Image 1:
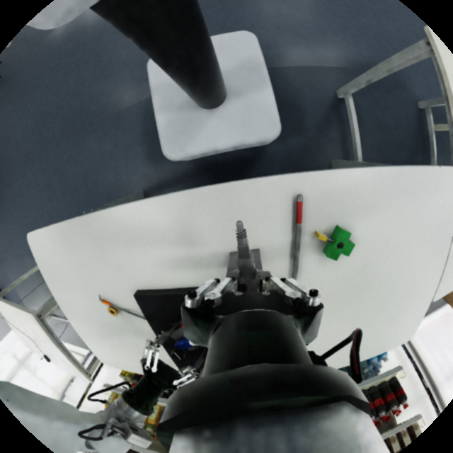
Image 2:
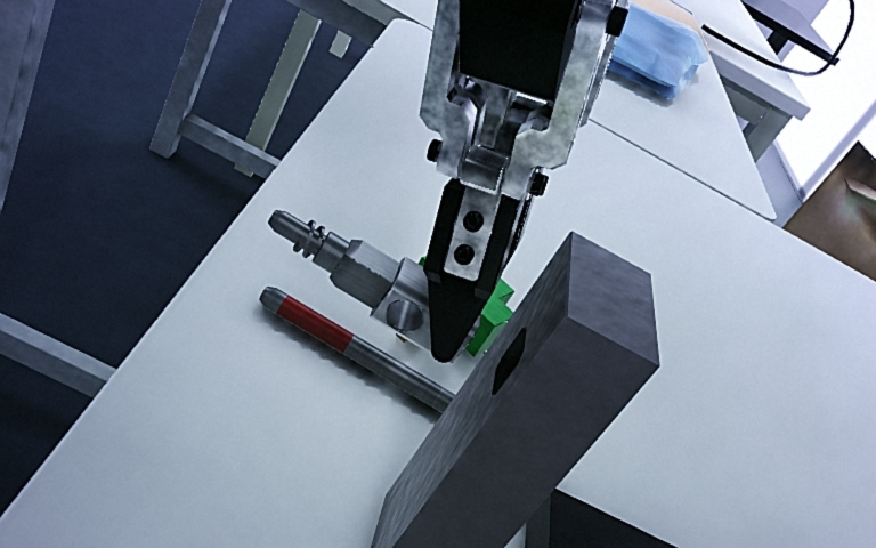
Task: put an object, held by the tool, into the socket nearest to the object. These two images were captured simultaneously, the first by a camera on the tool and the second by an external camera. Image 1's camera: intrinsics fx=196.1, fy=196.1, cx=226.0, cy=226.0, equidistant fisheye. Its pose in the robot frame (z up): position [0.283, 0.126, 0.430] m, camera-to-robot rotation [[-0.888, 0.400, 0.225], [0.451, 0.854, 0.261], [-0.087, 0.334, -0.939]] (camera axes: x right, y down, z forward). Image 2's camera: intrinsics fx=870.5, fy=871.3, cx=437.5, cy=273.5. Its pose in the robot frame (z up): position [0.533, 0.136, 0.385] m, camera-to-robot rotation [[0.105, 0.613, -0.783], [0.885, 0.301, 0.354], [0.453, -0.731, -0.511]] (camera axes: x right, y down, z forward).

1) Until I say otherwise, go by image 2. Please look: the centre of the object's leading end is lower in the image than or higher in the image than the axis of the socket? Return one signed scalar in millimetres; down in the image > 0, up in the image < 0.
-1
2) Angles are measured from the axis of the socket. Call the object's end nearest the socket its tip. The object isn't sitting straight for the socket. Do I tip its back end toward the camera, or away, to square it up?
Away
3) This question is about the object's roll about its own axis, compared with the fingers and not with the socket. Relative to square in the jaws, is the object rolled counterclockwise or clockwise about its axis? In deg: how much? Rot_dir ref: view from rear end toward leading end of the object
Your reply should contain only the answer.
clockwise, 1°
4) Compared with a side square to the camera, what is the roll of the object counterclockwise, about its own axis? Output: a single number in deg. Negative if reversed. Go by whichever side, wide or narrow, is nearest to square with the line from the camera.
-34
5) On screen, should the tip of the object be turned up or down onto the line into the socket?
up
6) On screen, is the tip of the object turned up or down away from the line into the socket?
down
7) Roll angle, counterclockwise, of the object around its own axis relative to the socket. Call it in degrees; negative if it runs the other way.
-1
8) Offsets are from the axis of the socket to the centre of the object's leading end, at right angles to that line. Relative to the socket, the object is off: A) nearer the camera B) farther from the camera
B
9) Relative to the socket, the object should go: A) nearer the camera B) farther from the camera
A
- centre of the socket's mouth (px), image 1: [238, 288]
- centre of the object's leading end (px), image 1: [248, 275]
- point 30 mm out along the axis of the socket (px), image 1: [235, 267]
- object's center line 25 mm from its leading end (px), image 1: [245, 258]
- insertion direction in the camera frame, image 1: [0.17, 0.93, 0.32]
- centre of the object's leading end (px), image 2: [466, 334]
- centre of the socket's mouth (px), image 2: [509, 360]
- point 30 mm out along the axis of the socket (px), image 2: [419, 313]
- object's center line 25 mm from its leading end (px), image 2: [398, 293]
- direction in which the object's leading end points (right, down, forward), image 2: [0.84, 0.52, 0.15]
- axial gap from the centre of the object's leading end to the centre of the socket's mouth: 12 mm
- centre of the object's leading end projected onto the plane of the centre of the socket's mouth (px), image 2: [501, 352]
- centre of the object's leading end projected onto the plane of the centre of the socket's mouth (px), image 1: [249, 284]
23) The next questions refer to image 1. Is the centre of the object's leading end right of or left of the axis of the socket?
right
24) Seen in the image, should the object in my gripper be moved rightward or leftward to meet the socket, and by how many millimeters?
Leftward, 13 mm
